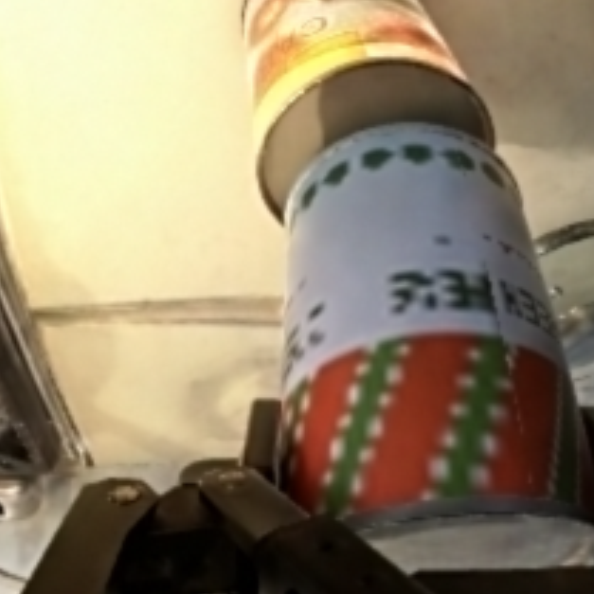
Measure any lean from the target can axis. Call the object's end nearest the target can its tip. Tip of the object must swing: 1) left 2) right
1

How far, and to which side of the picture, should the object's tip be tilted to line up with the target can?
7° to the left

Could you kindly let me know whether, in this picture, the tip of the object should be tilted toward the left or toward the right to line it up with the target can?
The tip should be tilted toward the left.

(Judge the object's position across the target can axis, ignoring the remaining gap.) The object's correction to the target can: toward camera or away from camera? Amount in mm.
Toward camera, 16.7 mm.

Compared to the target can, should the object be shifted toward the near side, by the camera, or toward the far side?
Toward the near side, 16.7 mm.

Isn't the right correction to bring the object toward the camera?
Yes

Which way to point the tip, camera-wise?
Toward the camera.

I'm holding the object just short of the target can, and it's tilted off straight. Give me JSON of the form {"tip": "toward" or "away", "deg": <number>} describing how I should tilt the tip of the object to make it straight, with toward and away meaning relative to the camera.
{"tip": "toward", "deg": 3}

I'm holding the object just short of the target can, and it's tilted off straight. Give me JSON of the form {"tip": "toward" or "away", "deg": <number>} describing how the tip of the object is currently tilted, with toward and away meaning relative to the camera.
{"tip": "away", "deg": 3}

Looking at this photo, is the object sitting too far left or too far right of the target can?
It's sitting too far right.

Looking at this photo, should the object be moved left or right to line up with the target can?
It should be moved left.
